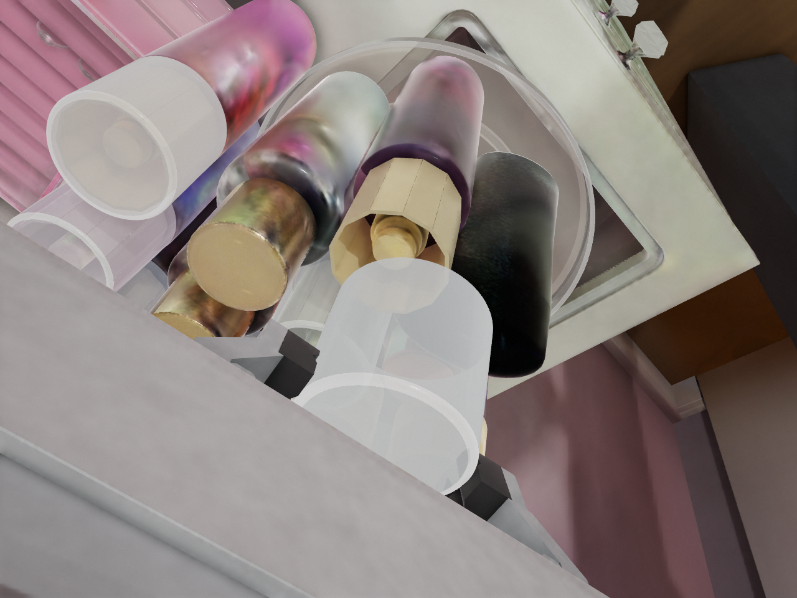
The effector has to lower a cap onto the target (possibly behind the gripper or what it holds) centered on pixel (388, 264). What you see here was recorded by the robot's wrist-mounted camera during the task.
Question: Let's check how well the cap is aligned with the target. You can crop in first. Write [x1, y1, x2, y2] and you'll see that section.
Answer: [130, 120, 560, 550]
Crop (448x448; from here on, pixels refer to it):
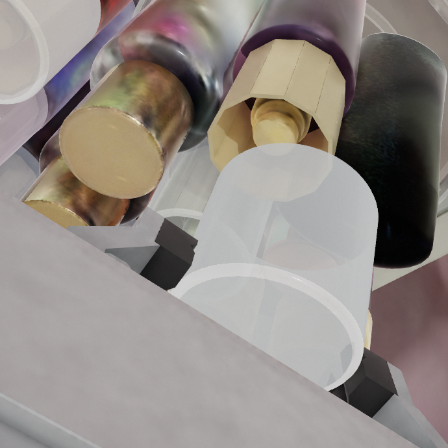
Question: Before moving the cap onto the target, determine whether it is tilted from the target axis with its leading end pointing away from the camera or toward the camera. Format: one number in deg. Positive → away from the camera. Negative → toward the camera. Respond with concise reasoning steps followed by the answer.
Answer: If it were straight, the cap would be seen about 40° from end-on
It's seen about 43° from end-on
Its tail end leans 43 - 40 = 3° away from the camera, so its leading end points toward the camera
So: -3
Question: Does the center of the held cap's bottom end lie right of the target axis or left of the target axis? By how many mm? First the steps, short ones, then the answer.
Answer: Leading end at x=294, y=211, target at x=269, y=150
Gap along the axis ≈ 29.1 mm
Pushed straight on, it lands at x=308, y=157
Its miss has a component of 39.3 px right
Scale that way ≈ 3.01 px/mm
Offset = 39.3 / 3.01 = 13.1 mm
So: 13.1 mm right
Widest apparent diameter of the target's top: 127 px
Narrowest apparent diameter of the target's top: 104 px
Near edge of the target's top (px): x=285, y=96
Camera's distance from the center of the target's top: 20.3 cm
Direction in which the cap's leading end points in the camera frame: [0.20, -0.62, 0.76]
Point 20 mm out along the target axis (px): x=256, y=185
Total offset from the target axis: 13.3 mm
